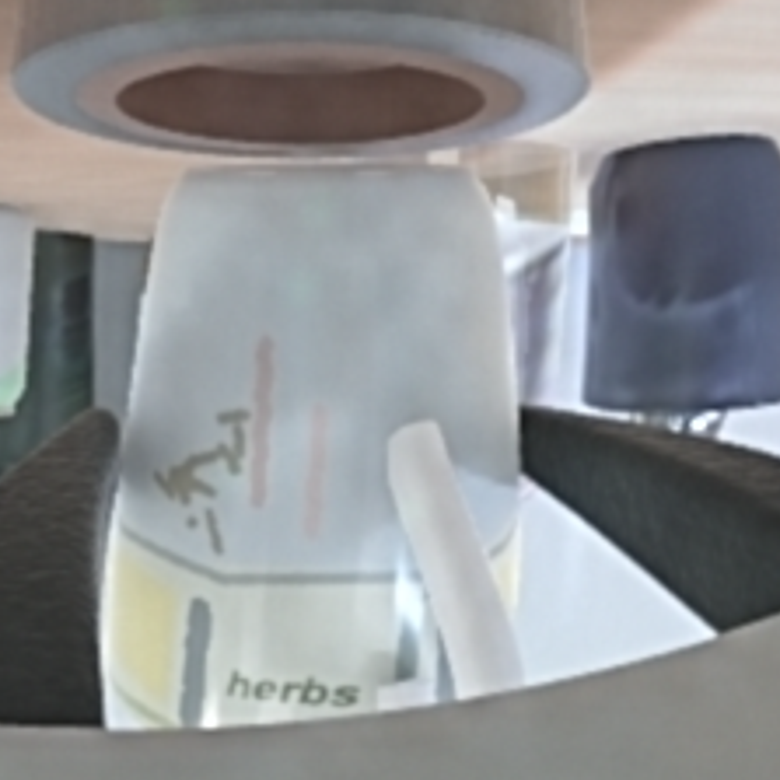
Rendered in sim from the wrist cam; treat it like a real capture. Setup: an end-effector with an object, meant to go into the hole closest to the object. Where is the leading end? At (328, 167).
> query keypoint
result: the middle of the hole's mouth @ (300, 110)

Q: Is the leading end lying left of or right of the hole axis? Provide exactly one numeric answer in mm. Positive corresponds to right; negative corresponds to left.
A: 4.5
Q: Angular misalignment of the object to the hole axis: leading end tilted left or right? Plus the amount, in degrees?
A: 0 degrees
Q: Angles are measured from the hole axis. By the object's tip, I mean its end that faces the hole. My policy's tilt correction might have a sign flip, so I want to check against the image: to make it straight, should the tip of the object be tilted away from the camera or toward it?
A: The tip should be tilted away from the camera.
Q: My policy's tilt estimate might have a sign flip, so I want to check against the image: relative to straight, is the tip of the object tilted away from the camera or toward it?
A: The tip is tilted toward the camera.
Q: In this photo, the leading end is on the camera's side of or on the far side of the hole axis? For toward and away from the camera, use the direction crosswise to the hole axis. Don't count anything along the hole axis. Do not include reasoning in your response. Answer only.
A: Far side
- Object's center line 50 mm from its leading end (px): (320, 466)
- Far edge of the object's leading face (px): (326, 162)
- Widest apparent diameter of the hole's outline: 371 px
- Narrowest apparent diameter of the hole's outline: 88 px
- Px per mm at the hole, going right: 6.5
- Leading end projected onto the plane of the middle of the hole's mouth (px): (328, 120)
